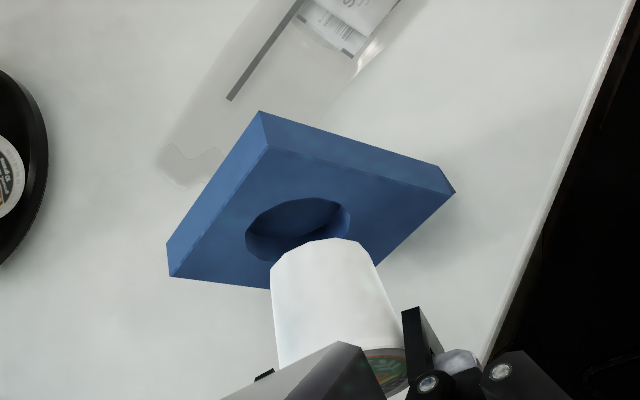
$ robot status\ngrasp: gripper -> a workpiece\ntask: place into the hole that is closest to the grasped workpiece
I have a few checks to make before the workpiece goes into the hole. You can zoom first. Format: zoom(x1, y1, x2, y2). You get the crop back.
zoom(190, 140, 400, 350)
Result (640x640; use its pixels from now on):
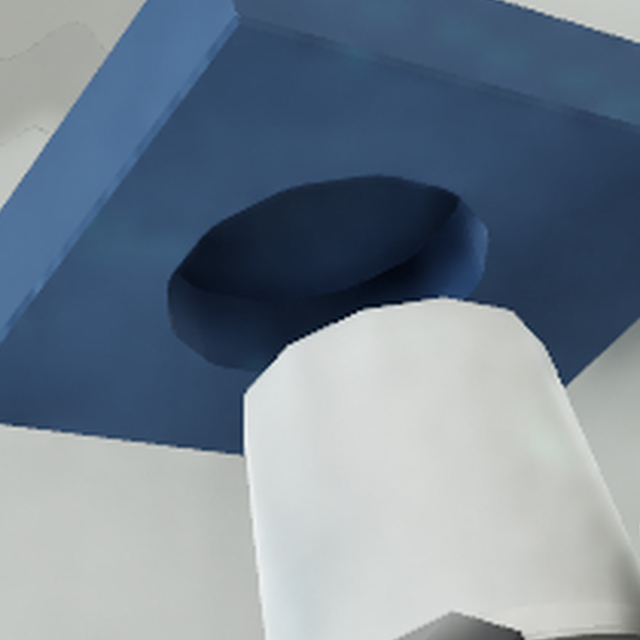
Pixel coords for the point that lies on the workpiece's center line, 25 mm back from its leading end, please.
[443, 573]
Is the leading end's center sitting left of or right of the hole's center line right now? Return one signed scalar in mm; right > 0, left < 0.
4.1
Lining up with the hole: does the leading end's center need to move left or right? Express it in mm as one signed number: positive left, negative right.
4.1
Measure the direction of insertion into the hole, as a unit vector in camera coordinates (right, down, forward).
[-0.23, -0.77, 0.60]
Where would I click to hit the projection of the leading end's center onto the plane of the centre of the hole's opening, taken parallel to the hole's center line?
[368, 300]
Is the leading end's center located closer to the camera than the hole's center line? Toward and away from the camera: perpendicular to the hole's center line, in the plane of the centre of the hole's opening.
no
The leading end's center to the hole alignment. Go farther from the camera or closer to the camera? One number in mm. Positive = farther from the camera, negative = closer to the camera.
-6.2
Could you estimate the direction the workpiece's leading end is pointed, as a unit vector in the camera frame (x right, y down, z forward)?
[-0.23, -0.77, 0.59]
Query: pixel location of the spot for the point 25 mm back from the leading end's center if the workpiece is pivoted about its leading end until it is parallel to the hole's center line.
[443, 572]
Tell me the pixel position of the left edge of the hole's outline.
[168, 324]
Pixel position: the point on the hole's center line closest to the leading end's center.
[352, 368]
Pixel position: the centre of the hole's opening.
[329, 281]
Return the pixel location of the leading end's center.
[392, 386]
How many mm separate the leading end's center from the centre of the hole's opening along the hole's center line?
12.7 mm
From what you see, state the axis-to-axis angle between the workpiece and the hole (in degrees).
0°
